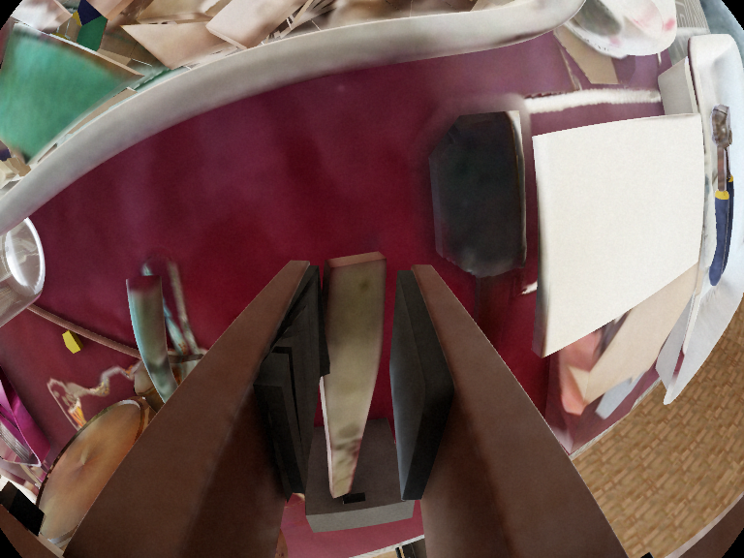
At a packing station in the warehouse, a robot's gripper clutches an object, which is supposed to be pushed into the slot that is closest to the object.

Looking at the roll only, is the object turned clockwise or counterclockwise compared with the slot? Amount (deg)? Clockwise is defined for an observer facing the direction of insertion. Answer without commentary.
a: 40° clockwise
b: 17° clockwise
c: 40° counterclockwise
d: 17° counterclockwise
d
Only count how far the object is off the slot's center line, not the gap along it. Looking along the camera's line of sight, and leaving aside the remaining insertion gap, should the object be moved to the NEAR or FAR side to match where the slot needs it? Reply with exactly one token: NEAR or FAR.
NEAR
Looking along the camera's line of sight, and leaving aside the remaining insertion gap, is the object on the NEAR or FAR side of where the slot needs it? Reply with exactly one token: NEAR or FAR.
FAR
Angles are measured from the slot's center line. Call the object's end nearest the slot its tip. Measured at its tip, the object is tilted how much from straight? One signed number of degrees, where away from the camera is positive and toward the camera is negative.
+9°
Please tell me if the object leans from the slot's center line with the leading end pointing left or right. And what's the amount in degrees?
Left, 6°
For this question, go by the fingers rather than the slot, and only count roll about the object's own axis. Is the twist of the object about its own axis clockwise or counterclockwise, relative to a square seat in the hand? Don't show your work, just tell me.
Counterclockwise
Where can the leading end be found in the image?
(340, 492)
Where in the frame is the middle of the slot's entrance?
(354, 498)
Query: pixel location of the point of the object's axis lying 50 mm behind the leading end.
(343, 438)
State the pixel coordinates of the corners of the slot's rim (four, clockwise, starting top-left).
(342, 495), (364, 492), (366, 500), (343, 503)
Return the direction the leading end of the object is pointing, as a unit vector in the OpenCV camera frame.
[-0.10, 0.88, 0.47]
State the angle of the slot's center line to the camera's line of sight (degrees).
29°
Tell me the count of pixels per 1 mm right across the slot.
2.1
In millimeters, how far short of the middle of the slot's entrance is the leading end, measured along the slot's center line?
4.7 mm
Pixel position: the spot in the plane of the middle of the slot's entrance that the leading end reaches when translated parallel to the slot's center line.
(341, 496)
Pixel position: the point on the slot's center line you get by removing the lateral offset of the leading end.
(353, 493)
